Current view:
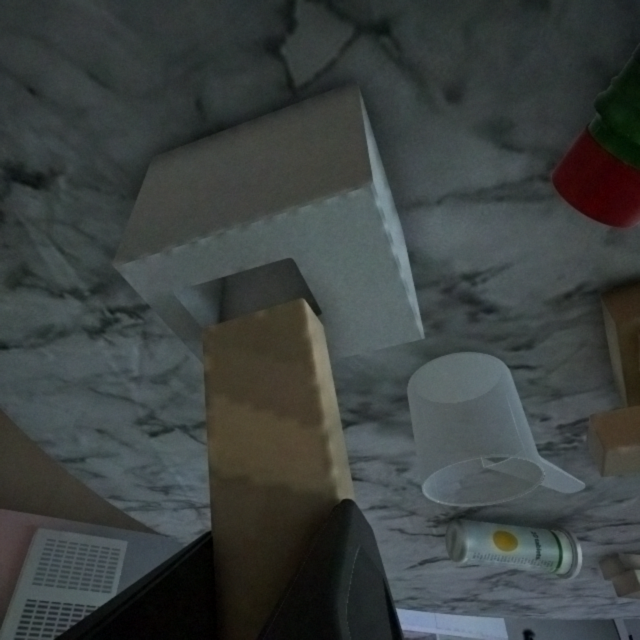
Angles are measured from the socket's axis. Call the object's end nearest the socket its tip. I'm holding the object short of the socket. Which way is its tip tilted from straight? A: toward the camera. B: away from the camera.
A

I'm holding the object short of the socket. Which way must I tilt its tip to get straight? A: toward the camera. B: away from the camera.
B

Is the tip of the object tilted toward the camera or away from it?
toward

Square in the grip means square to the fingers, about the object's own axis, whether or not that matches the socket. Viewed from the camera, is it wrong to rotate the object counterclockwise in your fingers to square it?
No

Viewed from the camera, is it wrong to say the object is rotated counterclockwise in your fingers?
Yes

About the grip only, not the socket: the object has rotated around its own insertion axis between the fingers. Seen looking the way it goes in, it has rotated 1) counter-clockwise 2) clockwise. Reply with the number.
2

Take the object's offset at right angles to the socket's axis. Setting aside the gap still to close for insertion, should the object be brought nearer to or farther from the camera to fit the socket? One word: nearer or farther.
nearer

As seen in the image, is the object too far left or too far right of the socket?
Too far right

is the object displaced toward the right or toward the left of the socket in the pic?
toward the right

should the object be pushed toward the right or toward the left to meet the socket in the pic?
toward the left

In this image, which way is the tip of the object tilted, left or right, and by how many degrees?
Left, 10 degrees
